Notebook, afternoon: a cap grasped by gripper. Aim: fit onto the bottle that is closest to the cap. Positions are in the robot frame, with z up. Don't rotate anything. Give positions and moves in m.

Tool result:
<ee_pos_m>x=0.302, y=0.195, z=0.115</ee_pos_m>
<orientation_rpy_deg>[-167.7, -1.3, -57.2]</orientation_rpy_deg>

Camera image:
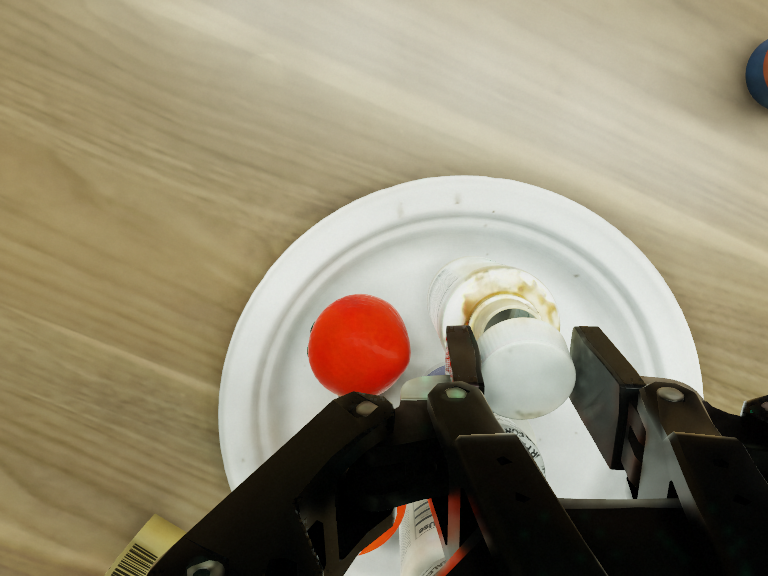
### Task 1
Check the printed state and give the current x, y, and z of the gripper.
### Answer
x=0.302, y=0.195, z=0.115
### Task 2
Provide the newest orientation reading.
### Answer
[-167.7, -1.3, -57.2]
